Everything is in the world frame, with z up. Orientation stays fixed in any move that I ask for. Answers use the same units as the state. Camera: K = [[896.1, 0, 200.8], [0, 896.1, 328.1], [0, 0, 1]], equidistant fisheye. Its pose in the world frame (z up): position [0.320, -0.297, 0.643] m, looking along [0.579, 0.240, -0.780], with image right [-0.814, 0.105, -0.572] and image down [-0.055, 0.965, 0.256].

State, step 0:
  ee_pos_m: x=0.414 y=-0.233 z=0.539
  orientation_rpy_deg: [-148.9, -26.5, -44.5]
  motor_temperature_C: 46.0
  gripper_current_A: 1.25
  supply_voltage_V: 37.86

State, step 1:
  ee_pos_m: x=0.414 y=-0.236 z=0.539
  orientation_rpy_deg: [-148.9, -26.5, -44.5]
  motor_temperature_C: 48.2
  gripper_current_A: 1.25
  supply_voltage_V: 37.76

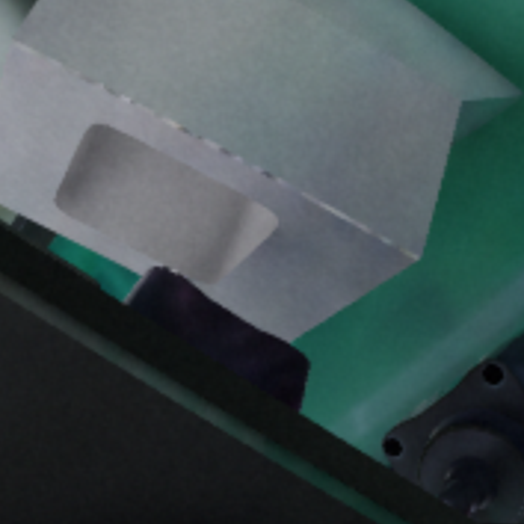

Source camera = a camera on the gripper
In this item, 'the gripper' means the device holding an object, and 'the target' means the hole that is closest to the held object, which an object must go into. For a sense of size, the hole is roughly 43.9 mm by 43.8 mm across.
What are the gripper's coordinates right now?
x=0.414 y=-0.236 z=0.539
